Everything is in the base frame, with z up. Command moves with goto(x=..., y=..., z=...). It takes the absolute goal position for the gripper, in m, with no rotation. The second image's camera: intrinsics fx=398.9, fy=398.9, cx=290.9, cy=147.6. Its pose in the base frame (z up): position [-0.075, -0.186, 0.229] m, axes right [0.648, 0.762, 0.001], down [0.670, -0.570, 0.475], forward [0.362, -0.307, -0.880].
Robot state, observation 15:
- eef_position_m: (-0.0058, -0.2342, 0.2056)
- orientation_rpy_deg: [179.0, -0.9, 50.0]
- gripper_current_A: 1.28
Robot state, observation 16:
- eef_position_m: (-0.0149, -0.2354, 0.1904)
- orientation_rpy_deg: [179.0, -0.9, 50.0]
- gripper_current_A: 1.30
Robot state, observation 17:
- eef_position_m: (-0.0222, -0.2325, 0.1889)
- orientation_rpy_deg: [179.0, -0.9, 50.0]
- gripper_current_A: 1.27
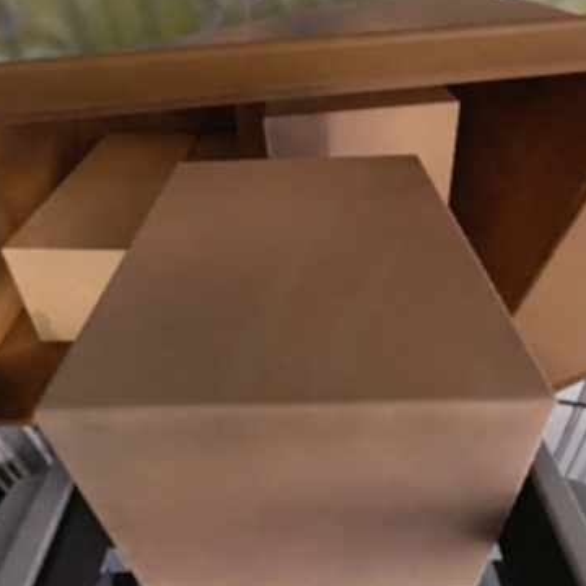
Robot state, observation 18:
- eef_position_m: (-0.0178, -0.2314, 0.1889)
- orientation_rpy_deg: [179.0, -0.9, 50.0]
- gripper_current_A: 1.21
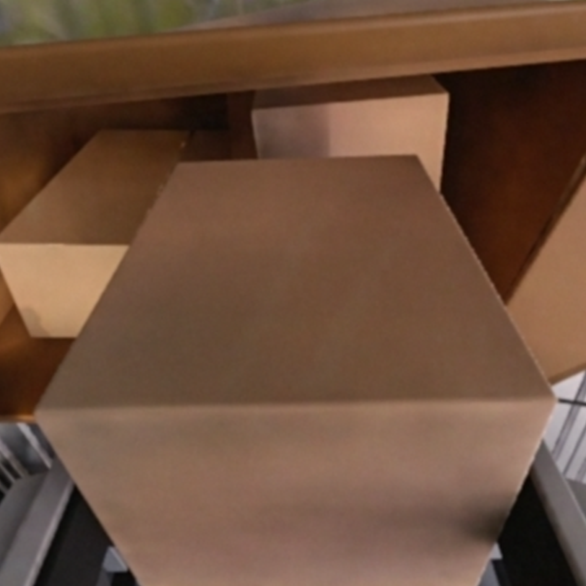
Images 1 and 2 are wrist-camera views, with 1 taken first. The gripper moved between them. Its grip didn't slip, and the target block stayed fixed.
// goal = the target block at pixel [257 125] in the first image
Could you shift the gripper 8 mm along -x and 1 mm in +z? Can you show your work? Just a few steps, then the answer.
Now at (-0.0178, -0.2314, 0.1889)
Move by (-0.0080, 0.0000, 0.0010)
x: -0.0178 - 0.0080 = -0.0258
y: -0.2314 + 0.0000 = -0.2314
z: 0.1889 + 0.0010 = 0.1899
So: goto(x=-0.0258, y=-0.2314, z=0.1899)
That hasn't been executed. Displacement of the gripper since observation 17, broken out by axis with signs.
(0.0044, 0.0011, 0.0000)
